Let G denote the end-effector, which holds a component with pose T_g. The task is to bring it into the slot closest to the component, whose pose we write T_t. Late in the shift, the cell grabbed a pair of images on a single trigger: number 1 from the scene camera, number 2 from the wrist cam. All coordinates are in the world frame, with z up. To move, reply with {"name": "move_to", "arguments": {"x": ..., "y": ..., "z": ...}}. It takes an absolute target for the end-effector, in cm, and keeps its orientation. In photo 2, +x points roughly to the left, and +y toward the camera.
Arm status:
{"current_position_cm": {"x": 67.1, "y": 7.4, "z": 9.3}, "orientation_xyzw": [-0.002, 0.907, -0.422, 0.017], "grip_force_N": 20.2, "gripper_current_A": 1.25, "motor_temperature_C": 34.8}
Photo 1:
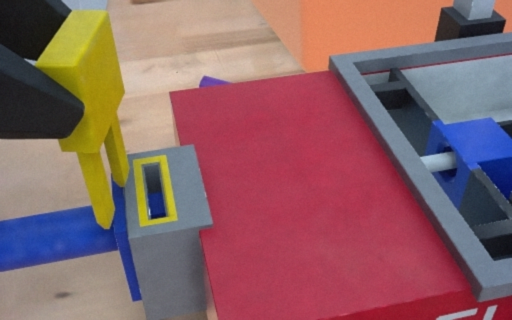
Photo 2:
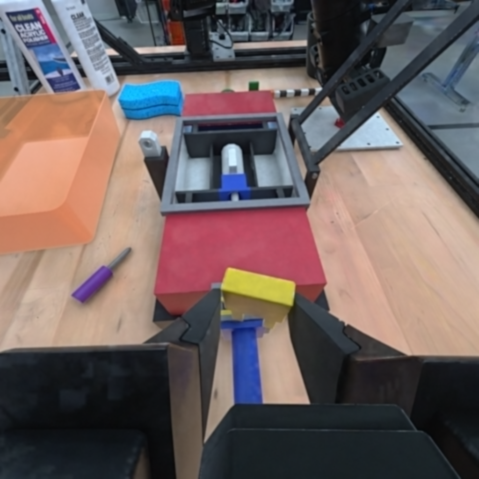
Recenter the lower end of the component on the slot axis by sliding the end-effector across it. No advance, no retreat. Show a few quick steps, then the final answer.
Now at {"x": 67.1, "y": 7.4, "z": 9.3}
Move by {"x": 0.7, "y": -1.2, "z": 0.0}
x: 67.1 + 0.7 = 67.8
y: 7.4 - 1.2 = 6.2
z: 9.3 + 0.0 = 9.3
Answer: {"name": "move_to", "arguments": {"x": 67.8, "y": 6.2, "z": 9.3}}

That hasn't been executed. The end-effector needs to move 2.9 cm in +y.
{"name": "move_to", "arguments": {"x": 67.1, "y": 10.3, "z": 9.3}}
